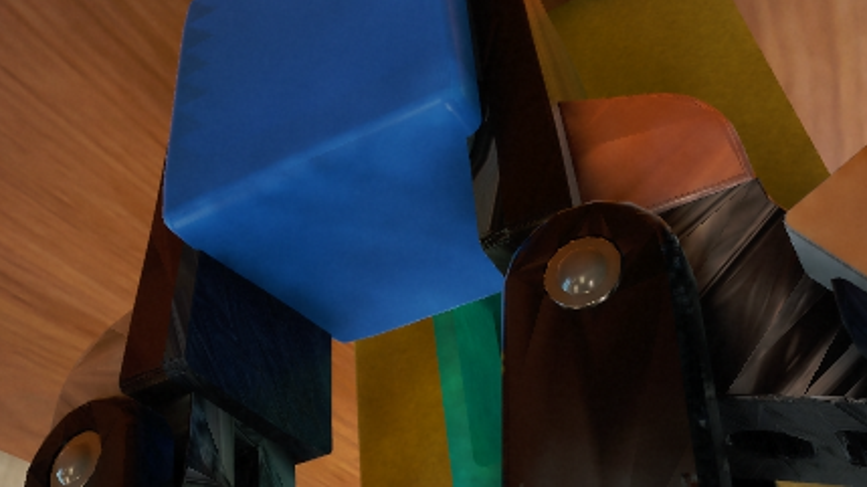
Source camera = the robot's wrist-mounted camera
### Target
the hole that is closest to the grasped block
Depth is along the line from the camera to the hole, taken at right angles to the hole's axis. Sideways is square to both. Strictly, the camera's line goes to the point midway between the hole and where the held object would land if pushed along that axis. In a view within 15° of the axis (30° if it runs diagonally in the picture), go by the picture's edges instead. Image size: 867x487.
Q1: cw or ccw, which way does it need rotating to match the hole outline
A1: ccw
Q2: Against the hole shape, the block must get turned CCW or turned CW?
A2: CCW
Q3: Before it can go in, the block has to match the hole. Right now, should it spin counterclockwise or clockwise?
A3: counterclockwise
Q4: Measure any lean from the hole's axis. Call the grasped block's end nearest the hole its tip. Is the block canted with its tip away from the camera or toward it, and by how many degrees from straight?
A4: Tip away from the camera, 4°
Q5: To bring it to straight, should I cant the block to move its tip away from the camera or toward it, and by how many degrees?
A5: Tip toward the camera, 4°
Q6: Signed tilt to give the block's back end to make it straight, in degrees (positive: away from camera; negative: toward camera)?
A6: +4°
